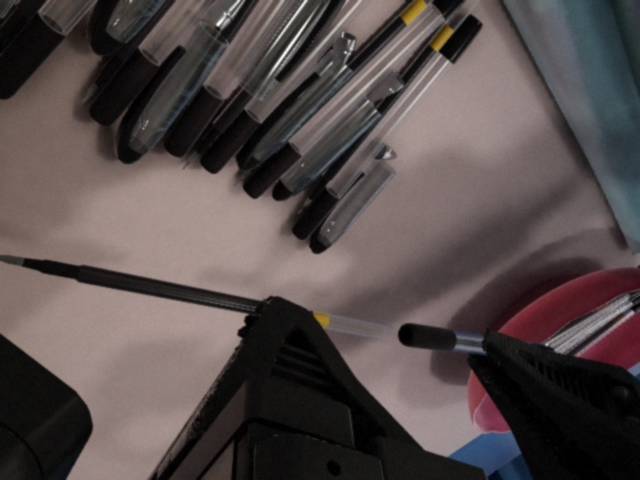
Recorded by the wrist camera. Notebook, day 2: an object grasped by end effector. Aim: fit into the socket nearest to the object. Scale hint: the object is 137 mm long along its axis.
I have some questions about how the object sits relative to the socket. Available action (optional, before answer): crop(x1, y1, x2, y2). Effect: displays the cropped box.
crop(320, 280, 420, 380)
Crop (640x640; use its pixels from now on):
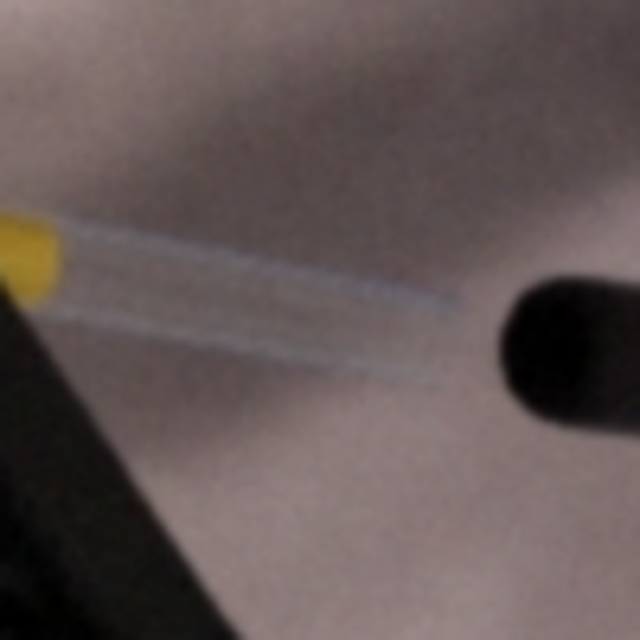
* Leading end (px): [448, 343]
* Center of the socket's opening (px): [549, 348]
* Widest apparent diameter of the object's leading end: 94 px
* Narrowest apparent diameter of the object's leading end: 63 px
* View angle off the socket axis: 41°
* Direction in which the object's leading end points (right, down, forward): [0.81, 0.24, 0.54]

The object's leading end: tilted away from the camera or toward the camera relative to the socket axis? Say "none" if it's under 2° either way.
Toward

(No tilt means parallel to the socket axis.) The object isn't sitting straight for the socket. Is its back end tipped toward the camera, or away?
Away

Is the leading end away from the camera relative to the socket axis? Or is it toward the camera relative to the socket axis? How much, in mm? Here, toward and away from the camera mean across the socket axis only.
0 mm

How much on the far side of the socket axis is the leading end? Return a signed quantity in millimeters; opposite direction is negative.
0

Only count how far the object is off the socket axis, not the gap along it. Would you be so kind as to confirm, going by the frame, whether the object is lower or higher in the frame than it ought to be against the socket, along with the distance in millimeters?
Lower, 1 mm

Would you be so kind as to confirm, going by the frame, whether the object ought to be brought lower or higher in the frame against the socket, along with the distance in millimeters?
Higher, 1 mm

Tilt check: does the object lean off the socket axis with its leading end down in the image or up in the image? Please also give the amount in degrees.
Down, 1°
